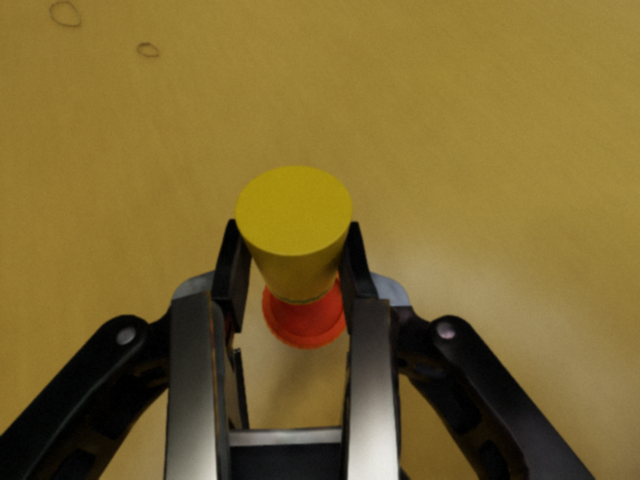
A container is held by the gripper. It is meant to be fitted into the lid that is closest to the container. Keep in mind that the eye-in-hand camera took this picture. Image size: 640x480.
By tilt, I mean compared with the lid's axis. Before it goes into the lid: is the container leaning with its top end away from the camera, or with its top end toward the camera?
away
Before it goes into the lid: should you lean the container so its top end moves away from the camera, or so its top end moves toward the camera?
toward
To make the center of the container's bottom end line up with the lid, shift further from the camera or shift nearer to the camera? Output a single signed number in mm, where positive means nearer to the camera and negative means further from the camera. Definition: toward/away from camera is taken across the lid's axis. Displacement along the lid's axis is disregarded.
+7
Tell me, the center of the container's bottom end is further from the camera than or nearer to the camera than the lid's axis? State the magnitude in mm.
Further, 7 mm
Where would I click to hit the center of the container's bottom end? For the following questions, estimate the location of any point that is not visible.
(300, 272)
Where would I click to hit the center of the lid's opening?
(307, 298)
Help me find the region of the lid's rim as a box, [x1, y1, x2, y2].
[270, 264, 344, 336]
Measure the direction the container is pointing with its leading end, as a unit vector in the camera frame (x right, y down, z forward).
[0.00, 0.57, 0.82]
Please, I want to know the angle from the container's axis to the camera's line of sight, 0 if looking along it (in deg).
28.9°
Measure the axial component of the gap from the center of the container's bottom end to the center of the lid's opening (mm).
20 mm
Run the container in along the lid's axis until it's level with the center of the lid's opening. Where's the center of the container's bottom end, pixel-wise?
(301, 286)
